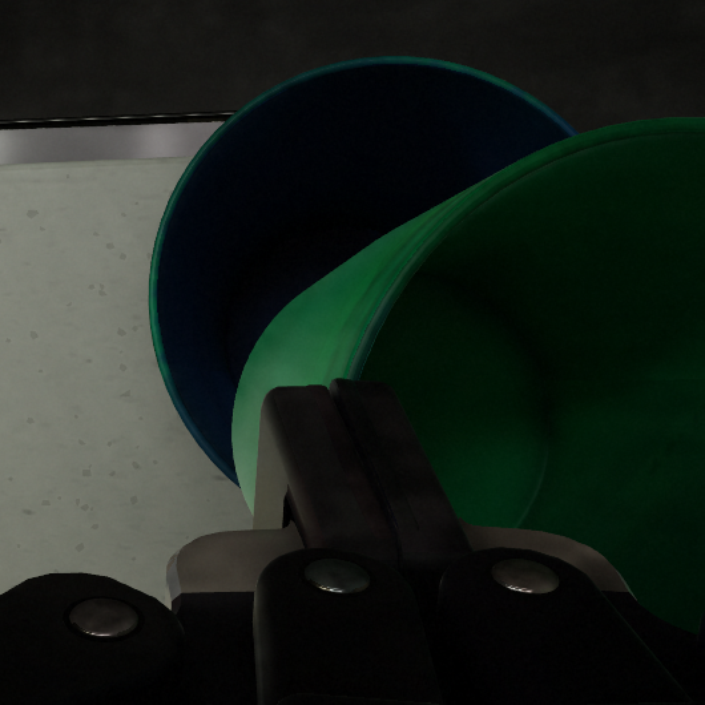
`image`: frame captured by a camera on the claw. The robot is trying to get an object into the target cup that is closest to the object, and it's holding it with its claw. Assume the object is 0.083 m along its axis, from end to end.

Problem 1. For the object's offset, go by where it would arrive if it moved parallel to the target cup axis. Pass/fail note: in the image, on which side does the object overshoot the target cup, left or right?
Left
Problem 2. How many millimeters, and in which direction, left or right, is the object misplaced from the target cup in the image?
2.2 mm, left
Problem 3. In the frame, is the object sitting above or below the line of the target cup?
Below
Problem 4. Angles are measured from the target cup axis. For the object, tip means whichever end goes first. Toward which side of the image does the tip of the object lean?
Left
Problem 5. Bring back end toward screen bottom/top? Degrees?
Toward screen top, 7°
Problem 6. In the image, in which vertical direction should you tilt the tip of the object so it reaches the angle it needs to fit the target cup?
Down
